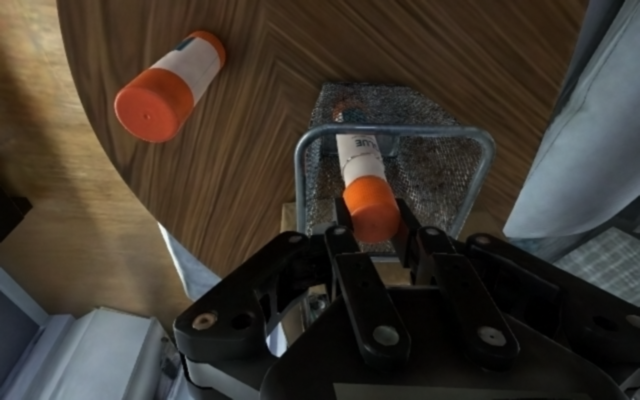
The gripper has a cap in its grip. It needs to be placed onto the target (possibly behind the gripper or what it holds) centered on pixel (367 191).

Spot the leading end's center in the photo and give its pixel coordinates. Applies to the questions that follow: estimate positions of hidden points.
(367, 196)
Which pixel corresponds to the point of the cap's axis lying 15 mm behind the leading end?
(371, 213)
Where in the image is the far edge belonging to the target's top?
(371, 206)
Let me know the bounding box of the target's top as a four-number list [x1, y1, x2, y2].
[346, 174, 388, 206]
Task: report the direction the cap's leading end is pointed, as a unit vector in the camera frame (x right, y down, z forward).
[-0.02, -0.58, 0.81]
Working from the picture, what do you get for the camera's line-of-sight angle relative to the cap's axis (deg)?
37
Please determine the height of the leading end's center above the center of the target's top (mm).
3.8
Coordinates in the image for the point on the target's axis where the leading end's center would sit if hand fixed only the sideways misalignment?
(368, 195)
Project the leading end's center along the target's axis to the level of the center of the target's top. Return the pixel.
(366, 192)
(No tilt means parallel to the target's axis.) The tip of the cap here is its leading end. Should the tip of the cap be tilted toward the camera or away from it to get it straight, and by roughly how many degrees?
Toward the camera, 6°
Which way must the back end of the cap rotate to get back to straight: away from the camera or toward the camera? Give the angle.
Away from the camera, 6°
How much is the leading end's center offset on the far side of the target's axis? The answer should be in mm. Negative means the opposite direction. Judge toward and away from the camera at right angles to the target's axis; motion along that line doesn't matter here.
0.5
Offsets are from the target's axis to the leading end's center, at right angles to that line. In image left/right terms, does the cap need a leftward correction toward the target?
No
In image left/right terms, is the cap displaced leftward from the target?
Yes
